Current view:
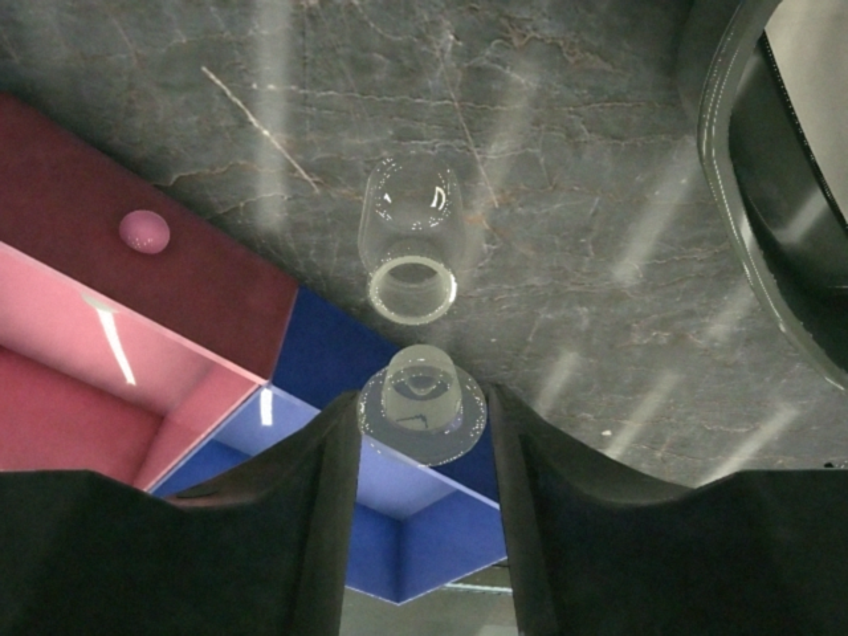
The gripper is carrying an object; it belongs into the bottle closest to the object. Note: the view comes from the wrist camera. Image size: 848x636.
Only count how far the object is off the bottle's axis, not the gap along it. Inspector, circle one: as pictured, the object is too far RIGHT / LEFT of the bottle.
Right
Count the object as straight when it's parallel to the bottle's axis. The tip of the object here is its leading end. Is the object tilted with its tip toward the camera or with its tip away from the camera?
It's tilted 14° with its tip away from the camera.
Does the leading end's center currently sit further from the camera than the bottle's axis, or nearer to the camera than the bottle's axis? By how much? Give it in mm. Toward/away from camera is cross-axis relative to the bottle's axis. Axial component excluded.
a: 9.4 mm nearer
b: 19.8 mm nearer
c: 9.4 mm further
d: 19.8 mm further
c
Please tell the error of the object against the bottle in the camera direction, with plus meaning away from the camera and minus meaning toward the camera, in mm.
+9.4 mm
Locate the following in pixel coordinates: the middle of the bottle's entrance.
[412, 291]
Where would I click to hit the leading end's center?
[421, 373]
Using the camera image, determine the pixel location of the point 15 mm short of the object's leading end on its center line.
[421, 400]
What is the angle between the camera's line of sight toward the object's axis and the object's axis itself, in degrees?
33°
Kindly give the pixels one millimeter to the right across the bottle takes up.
2.7
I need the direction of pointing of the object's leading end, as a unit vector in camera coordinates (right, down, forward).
[-0.01, -0.45, 0.89]
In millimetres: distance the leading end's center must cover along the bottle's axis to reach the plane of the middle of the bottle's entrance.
32.4 mm
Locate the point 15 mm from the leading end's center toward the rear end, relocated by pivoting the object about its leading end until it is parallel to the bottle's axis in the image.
[422, 409]
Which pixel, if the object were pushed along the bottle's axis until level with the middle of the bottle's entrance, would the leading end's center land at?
[420, 311]
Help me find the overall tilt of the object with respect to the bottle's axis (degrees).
14°
